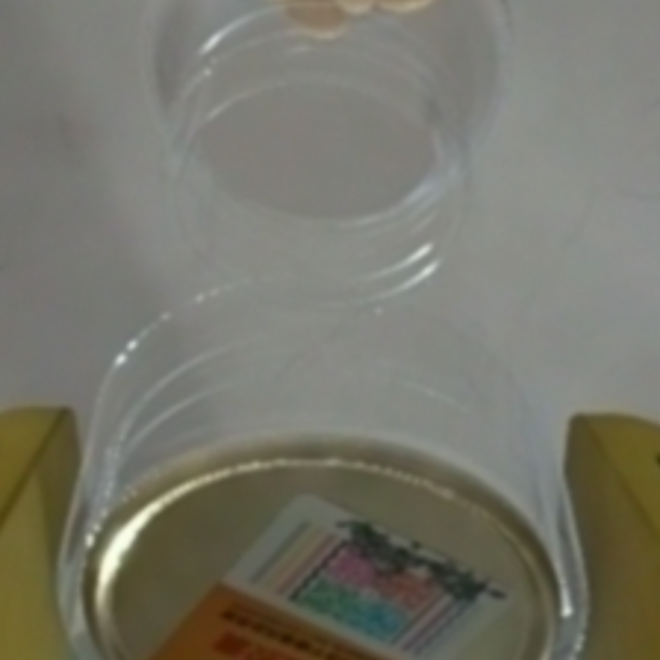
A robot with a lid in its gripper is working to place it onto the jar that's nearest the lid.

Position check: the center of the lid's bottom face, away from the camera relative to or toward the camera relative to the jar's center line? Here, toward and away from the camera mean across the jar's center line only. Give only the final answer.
Away

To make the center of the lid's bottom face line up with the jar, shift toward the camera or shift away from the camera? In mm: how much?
Toward, 3.7 mm

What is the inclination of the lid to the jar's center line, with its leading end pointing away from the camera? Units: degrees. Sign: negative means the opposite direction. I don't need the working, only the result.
0

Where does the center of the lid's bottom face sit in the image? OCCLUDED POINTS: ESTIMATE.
(320, 455)

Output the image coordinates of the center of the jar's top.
(311, 203)

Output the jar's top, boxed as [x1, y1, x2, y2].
[158, 68, 467, 324]

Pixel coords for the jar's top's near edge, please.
(320, 67)

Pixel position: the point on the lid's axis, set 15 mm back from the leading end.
(318, 620)

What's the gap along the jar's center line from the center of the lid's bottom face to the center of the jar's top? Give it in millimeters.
30.7 mm

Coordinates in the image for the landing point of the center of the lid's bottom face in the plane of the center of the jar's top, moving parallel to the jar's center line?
(332, 233)
